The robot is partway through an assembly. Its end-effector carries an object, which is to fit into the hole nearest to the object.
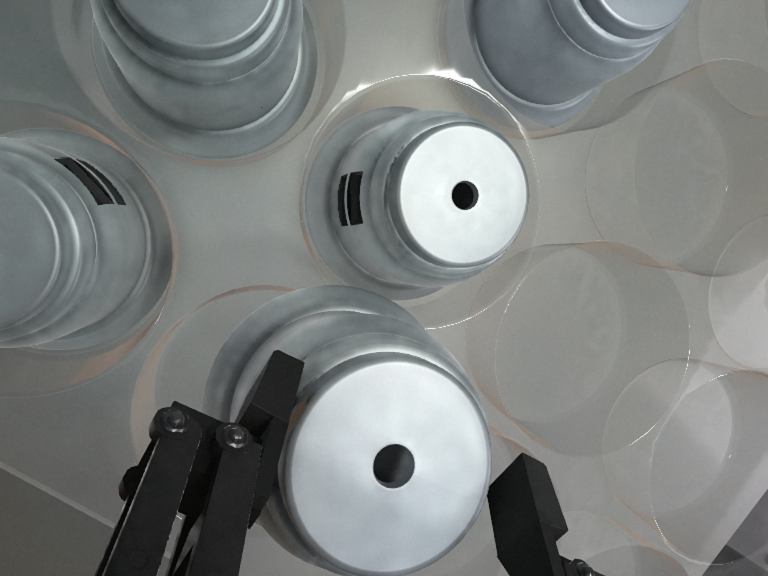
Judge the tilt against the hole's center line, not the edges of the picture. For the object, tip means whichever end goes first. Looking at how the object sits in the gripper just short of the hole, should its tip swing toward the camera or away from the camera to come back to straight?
Its tip should swing 9° toward the camera.
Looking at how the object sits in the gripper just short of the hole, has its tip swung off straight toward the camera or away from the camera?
Its tip has swung 9° away from the camera.
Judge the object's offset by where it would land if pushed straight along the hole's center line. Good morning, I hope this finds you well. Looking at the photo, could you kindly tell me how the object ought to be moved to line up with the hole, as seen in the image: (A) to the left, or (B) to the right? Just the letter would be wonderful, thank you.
A
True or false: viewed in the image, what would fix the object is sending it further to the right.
False
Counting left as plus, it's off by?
-23.8 mm
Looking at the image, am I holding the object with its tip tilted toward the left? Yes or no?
Yes
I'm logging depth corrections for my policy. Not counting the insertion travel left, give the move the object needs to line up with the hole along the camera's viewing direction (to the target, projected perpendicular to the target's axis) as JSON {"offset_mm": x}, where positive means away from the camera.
{"offset_mm": 1.6}
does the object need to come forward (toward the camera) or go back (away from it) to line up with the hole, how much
back, 1.6 mm
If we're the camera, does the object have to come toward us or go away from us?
away from us
